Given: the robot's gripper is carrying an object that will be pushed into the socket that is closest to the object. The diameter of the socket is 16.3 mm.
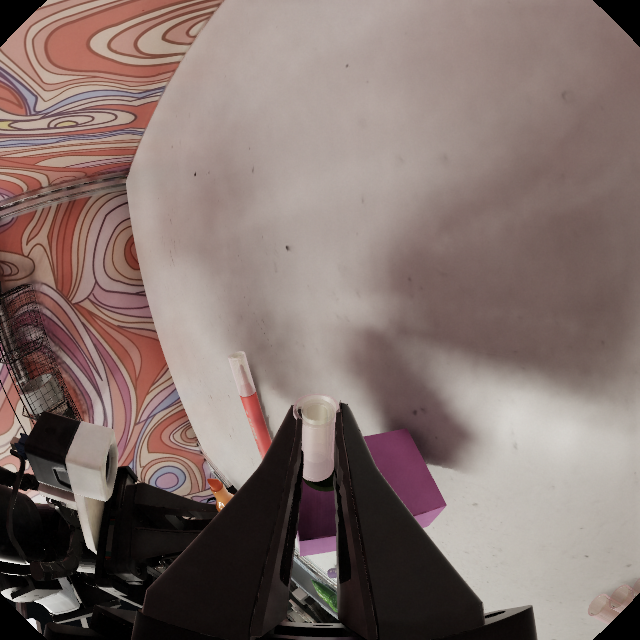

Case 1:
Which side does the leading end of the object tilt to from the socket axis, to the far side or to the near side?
Far side
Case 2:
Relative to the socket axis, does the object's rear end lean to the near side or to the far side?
Near side
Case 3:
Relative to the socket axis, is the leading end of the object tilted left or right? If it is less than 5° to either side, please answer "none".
none
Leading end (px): (315, 465)
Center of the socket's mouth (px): (325, 470)
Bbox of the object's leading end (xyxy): [296, 451, 333, 481]
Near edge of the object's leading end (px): (313, 481)
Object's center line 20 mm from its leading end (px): (316, 438)
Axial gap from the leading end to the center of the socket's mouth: 3.5 mm
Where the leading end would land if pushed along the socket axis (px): (315, 470)
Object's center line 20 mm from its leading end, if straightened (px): (317, 436)
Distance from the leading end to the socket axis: 4.2 mm
